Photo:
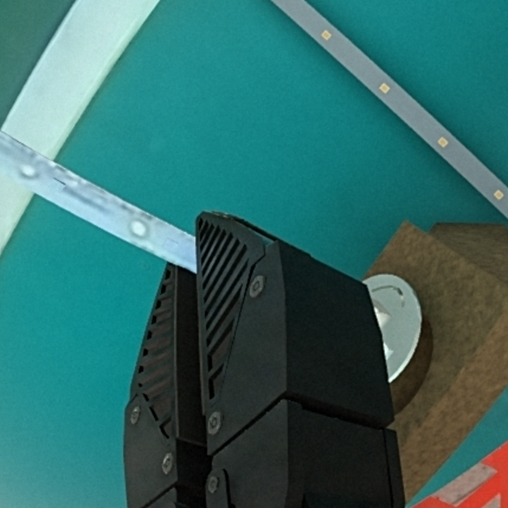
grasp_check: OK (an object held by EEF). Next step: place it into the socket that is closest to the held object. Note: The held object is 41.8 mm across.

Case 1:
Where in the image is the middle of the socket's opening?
(380, 361)
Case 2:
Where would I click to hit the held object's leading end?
(373, 333)
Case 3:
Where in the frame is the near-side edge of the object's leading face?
(414, 351)
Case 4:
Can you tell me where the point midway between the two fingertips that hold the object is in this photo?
(225, 254)
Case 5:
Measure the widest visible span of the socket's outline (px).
133 px
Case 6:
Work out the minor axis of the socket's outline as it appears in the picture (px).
87 px
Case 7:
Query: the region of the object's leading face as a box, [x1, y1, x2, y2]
[330, 276, 422, 391]
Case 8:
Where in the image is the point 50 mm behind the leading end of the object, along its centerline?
(255, 281)
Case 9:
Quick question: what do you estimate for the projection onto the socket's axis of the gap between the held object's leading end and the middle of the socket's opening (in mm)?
8.3 mm
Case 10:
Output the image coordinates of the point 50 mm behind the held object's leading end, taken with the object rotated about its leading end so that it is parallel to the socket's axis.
(255, 267)
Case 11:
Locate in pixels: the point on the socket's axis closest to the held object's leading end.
(363, 353)
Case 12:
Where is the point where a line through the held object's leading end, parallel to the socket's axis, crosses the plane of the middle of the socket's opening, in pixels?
(390, 341)
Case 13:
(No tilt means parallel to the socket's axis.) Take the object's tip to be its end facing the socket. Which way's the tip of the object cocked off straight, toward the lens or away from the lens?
Away
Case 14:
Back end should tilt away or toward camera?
away
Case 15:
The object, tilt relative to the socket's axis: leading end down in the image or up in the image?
Up
